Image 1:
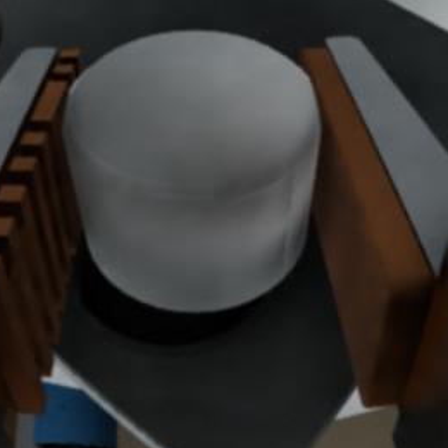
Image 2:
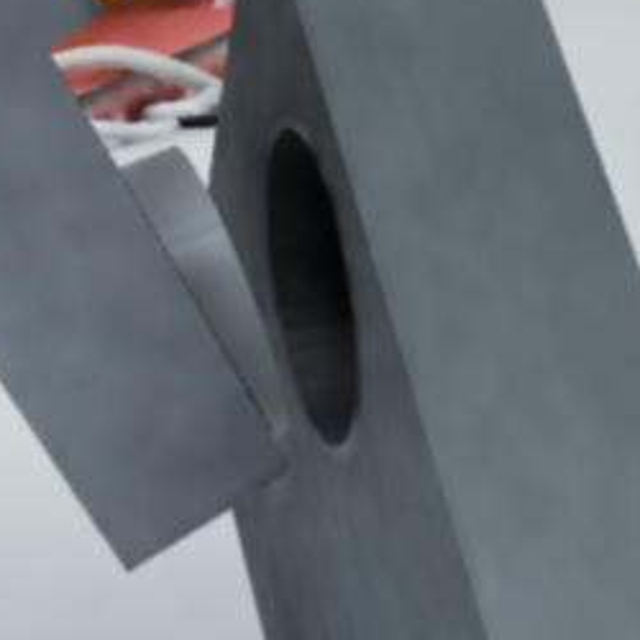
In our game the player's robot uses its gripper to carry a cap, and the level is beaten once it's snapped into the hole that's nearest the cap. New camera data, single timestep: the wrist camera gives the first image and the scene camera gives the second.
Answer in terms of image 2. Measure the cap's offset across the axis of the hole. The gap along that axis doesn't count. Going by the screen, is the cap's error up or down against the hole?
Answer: The error is up on the screen.
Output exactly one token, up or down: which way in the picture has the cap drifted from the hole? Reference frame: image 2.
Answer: up
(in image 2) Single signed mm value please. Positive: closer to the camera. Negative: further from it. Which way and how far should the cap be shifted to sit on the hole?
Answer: 3.1
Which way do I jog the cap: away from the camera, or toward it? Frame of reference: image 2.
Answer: toward
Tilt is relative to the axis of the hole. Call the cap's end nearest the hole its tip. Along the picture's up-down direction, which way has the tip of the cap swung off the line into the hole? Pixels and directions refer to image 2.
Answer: Upward
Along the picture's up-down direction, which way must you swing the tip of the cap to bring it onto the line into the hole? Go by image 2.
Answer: Downward
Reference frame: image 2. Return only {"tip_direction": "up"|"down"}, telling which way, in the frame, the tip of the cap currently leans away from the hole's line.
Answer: {"tip_direction": "up"}
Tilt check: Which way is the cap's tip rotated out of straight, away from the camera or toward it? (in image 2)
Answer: The tip is rotated 4° toward the camera.
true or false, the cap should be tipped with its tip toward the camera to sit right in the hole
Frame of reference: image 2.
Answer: false
